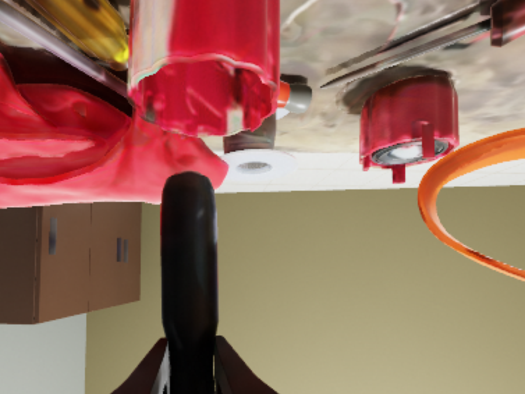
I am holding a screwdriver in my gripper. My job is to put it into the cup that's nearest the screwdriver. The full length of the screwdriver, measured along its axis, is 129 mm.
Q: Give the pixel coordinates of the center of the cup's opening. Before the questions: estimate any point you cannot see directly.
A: (204, 105)
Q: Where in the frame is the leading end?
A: (188, 174)
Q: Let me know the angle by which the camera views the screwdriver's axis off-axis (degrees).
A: 71
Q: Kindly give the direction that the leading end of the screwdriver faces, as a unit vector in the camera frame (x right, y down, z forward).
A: [-0.03, -1.00, 0.07]
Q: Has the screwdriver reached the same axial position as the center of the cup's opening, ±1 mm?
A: no
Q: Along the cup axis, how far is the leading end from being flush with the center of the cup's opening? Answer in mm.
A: 20 mm
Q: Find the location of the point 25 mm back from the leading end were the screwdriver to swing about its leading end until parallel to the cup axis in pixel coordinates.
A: (187, 241)
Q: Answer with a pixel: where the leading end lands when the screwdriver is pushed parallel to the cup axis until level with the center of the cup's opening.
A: (188, 120)
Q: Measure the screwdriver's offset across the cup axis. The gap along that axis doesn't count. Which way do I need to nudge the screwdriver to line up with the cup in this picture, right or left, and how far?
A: Right, 6 mm
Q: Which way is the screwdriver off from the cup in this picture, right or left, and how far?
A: Left, 6 mm
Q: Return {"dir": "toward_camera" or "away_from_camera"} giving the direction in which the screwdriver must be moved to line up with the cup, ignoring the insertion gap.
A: {"dir": "toward_camera"}
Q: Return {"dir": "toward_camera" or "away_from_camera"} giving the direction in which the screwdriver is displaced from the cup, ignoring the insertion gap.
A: {"dir": "away_from_camera"}
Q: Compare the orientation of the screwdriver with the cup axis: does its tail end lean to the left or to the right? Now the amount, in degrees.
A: 2 degrees right
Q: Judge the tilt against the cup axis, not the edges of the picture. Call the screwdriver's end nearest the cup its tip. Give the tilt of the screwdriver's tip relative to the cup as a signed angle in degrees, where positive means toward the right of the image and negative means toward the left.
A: -2°
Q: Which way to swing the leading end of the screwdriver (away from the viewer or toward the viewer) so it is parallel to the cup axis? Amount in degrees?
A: 1 degree toward
